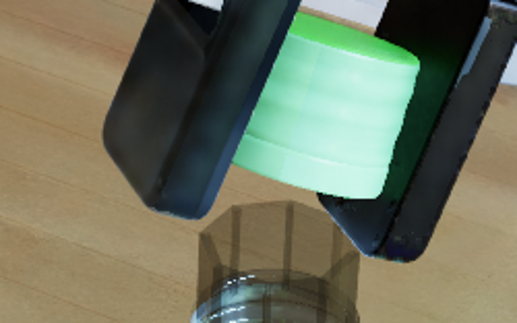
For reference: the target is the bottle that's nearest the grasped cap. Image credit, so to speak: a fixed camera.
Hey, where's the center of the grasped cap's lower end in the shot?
(281, 164)

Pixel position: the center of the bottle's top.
(279, 243)

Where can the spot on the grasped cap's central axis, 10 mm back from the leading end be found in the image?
(305, 88)

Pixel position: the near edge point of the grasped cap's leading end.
(291, 184)

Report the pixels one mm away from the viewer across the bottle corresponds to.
4.4

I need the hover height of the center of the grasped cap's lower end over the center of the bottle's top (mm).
11.9

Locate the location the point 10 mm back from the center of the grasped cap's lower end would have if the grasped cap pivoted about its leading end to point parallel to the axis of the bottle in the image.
(285, 95)

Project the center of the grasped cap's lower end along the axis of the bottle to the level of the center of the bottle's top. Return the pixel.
(277, 243)

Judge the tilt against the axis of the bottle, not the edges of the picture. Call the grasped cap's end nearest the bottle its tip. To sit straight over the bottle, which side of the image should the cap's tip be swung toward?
Right

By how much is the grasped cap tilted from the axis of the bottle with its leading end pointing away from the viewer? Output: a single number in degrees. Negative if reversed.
-23

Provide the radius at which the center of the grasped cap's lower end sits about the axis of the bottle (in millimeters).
0.3
